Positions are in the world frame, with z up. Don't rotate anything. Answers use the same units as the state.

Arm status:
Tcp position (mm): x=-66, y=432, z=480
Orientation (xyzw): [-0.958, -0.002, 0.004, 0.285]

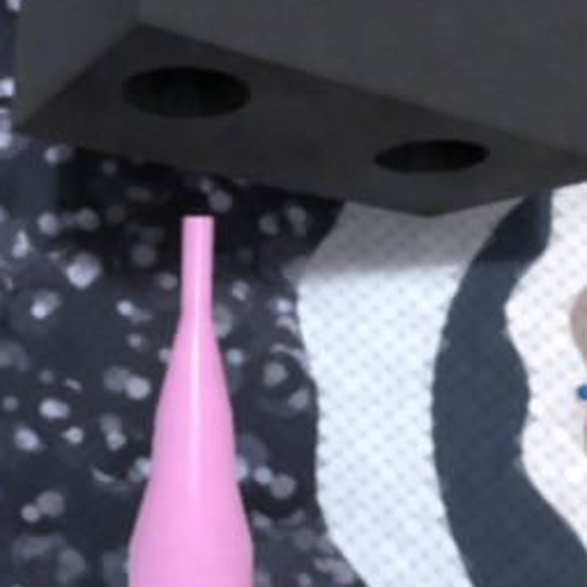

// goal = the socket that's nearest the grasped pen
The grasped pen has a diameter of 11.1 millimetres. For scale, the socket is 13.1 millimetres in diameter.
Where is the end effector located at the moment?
x=-66, y=432, z=480
